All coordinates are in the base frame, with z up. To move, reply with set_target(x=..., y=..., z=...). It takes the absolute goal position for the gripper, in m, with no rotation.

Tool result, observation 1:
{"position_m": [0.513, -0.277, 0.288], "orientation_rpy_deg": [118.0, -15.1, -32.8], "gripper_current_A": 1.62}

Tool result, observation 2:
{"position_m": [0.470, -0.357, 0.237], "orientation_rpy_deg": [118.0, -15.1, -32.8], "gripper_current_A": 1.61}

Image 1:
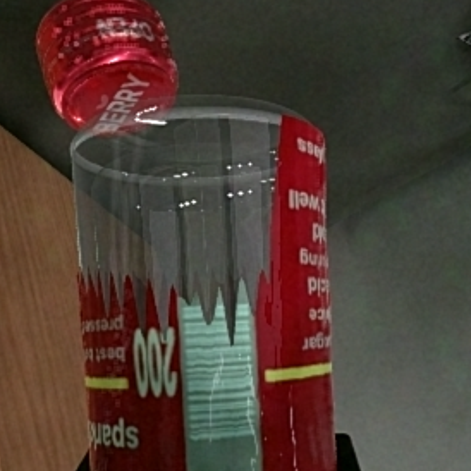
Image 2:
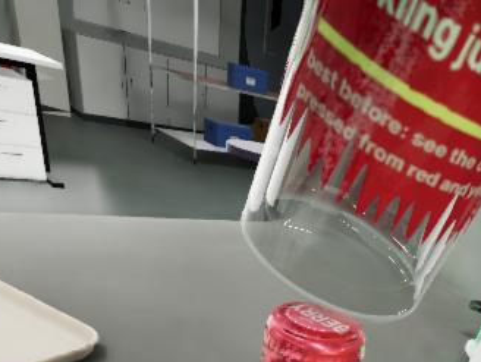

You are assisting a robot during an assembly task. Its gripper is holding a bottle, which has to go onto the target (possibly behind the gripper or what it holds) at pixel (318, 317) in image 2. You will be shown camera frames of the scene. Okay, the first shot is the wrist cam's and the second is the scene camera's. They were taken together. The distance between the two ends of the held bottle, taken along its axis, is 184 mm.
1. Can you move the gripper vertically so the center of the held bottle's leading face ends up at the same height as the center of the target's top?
set_target(x=0.470, y=-0.357, z=0.227)
